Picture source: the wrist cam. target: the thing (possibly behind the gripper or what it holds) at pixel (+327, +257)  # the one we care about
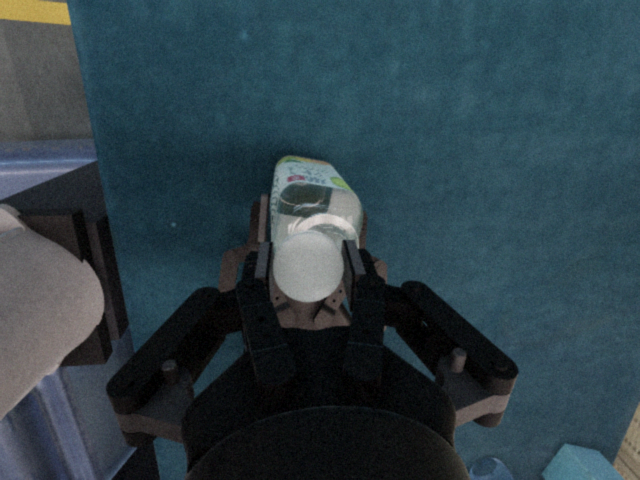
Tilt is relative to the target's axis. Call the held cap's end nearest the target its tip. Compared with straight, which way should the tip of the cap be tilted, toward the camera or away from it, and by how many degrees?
Toward the camera, 15°
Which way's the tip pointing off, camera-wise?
Away from the camera.
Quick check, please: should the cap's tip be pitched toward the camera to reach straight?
Yes
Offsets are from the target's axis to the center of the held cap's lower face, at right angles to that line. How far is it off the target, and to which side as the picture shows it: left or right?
11.7 mm to the left
